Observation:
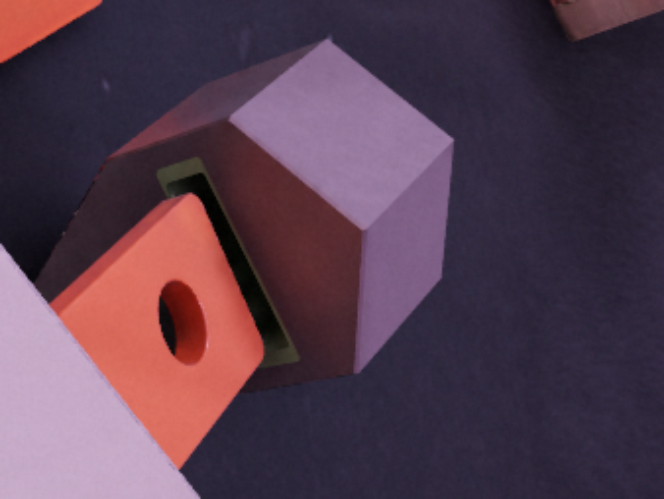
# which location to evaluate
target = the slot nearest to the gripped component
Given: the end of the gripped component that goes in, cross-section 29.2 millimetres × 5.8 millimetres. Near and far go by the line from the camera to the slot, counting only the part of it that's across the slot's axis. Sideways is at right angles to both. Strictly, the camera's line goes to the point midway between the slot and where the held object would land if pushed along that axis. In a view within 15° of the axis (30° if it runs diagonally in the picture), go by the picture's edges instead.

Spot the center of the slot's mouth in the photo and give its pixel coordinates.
[227, 265]
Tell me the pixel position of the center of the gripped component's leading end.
[217, 274]
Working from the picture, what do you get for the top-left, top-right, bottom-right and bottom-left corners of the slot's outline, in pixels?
[164, 184], [202, 171], [290, 347], [250, 355]
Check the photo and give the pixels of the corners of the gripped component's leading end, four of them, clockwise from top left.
[165, 198], [197, 189], [268, 349], [236, 356]
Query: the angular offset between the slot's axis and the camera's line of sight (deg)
42°
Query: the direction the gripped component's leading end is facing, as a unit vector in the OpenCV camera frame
[0.51, -0.40, 0.76]
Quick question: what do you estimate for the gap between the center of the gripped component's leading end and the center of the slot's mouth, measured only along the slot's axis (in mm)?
5.3 mm
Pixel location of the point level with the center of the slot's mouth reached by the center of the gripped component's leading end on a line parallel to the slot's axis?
[234, 258]
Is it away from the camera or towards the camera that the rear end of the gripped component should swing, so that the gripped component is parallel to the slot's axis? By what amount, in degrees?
away, 8°
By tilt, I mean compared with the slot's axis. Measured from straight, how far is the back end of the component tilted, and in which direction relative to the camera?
8°, toward the camera
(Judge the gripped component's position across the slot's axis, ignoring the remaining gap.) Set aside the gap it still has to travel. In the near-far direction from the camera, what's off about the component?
It's too near the camera.
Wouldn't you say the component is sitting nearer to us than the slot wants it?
Yes
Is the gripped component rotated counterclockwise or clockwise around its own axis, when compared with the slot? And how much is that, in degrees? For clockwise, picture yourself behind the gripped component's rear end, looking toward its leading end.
clockwise, 3°
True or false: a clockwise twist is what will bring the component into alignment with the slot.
False
